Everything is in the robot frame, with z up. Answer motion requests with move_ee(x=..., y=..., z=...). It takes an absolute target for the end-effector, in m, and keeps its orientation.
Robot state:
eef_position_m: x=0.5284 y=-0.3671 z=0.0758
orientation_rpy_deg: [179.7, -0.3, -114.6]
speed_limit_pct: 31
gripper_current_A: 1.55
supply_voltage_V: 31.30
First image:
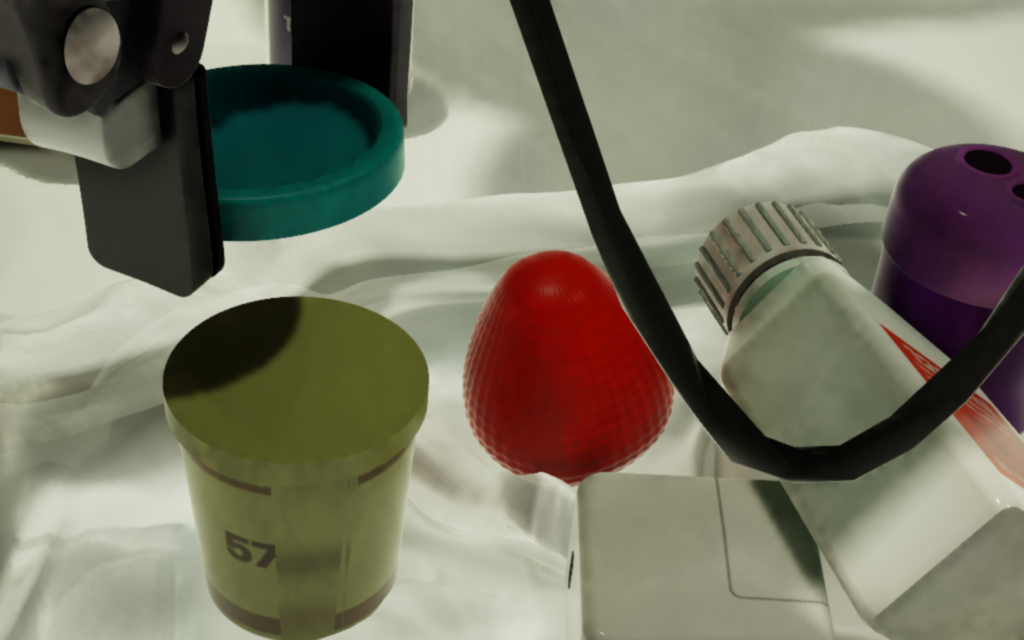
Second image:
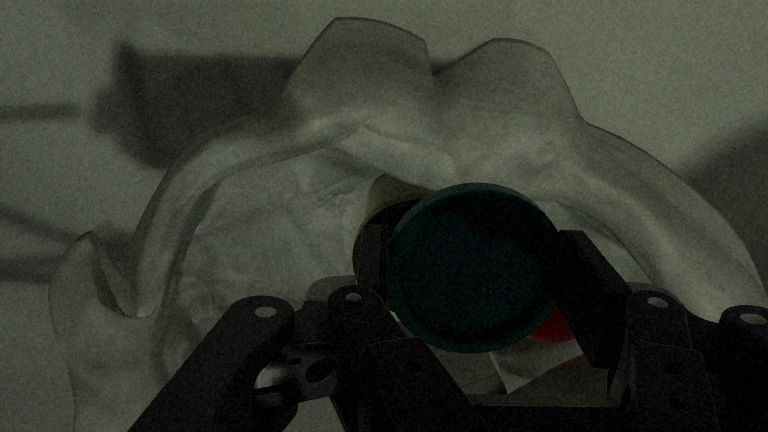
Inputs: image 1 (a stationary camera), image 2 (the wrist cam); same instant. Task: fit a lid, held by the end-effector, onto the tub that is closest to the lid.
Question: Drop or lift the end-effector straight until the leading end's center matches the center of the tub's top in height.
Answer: move_ee(x=0.5284, y=-0.3671, z=0.0449)

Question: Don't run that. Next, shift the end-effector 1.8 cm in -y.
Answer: move_ee(x=0.5284, y=-0.3851, z=0.0758)

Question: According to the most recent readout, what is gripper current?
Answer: 1.55 A
